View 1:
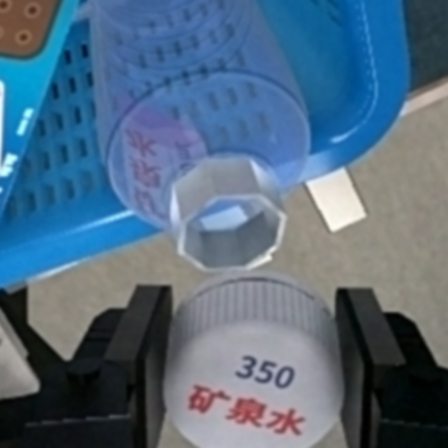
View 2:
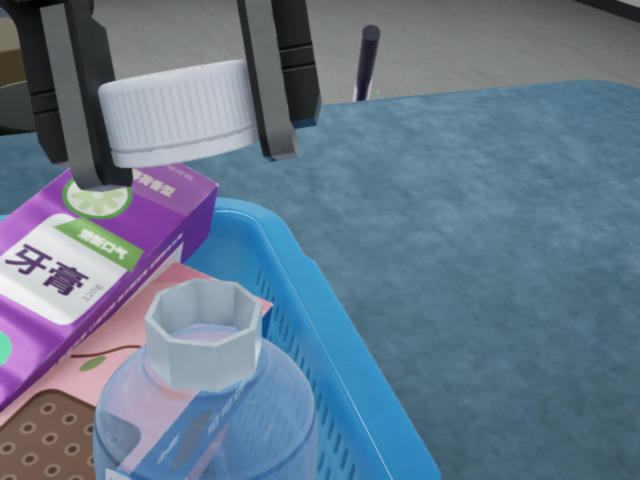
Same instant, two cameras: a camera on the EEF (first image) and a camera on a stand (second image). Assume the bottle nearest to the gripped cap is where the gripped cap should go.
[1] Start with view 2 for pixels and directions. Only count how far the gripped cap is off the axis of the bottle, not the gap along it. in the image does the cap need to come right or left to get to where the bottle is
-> right
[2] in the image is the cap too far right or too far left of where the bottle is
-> too far left
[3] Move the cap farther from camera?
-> No
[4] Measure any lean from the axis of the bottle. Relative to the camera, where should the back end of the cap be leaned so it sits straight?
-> Toward the camera
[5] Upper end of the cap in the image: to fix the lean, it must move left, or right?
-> right
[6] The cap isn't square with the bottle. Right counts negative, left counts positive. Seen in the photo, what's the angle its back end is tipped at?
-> 10.5°
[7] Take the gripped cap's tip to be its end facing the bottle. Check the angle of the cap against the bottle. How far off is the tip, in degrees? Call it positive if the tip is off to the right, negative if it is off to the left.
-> +10.5°
